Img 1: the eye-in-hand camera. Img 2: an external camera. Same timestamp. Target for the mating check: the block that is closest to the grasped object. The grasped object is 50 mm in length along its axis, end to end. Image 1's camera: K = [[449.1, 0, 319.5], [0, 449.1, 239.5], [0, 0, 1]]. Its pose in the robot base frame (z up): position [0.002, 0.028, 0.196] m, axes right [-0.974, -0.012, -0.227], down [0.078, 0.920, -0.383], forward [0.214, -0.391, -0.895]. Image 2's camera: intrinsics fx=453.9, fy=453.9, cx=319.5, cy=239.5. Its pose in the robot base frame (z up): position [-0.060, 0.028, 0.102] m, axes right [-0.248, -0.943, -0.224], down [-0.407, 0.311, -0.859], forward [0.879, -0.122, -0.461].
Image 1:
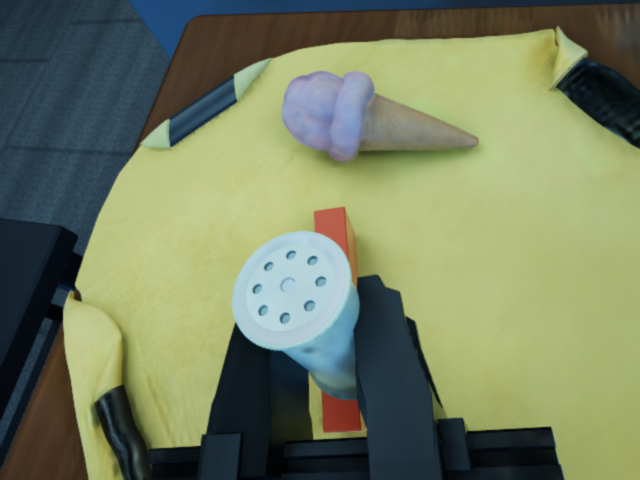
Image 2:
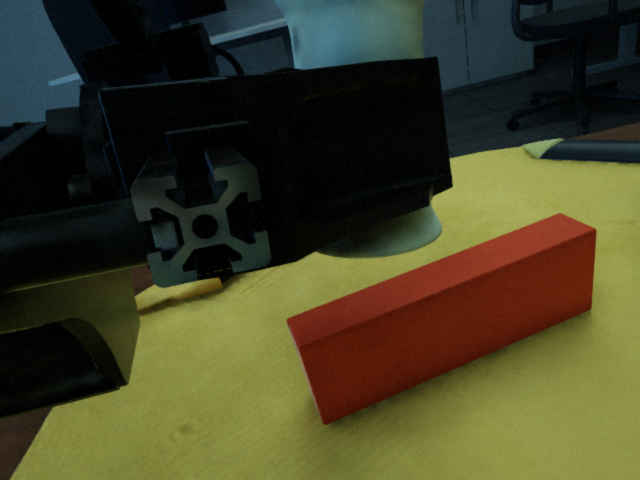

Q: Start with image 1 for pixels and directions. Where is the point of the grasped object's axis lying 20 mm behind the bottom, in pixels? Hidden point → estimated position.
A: x=331, y=329
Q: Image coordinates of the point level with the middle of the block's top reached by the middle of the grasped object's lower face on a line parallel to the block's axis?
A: x=362, y=362
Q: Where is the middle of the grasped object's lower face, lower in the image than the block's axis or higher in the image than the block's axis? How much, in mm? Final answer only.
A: 20 mm lower
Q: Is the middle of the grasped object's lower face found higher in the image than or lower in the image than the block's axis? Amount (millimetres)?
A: 20 mm lower
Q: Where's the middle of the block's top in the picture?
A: x=334, y=308
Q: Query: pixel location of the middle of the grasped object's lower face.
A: x=352, y=351
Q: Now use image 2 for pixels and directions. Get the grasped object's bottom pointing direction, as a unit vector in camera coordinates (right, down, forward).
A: [0.11, 0.94, 0.32]
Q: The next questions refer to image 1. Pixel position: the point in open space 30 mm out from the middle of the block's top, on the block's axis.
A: x=316, y=285
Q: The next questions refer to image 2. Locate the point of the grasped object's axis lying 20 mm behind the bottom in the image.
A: x=364, y=143
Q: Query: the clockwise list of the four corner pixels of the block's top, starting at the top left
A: x=284, y=317, x=560, y=211, x=598, y=228, x=297, y=348
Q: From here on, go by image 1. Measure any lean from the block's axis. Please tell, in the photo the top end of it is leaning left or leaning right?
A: left
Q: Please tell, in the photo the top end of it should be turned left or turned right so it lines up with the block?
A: right
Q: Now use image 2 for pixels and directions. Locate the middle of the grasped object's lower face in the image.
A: x=372, y=235
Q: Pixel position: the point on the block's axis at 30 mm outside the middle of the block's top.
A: x=431, y=168
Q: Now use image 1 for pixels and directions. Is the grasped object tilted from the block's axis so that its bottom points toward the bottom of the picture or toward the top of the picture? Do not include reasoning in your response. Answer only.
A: Down
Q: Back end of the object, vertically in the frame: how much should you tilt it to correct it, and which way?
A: 9°, down
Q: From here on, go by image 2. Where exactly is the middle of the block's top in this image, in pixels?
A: x=443, y=272
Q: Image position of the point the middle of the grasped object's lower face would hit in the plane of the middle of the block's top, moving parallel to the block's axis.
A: x=388, y=318
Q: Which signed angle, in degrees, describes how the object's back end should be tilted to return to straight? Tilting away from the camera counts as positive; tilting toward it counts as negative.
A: -10°
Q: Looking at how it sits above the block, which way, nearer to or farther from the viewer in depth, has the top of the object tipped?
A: Away from the viewer
